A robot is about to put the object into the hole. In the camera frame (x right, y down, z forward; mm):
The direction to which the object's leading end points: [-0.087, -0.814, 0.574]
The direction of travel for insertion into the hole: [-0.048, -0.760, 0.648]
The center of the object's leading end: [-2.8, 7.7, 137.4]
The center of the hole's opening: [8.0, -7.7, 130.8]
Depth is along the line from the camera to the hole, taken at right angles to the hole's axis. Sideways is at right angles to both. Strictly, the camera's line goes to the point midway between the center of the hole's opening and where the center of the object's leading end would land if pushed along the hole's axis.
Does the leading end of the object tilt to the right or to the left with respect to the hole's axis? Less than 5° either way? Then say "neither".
neither
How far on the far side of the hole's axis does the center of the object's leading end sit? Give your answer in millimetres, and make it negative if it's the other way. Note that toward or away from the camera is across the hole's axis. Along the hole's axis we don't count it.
14
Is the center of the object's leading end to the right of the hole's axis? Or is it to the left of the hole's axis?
Left
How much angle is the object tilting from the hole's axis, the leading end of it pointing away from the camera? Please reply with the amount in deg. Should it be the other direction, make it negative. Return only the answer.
-5
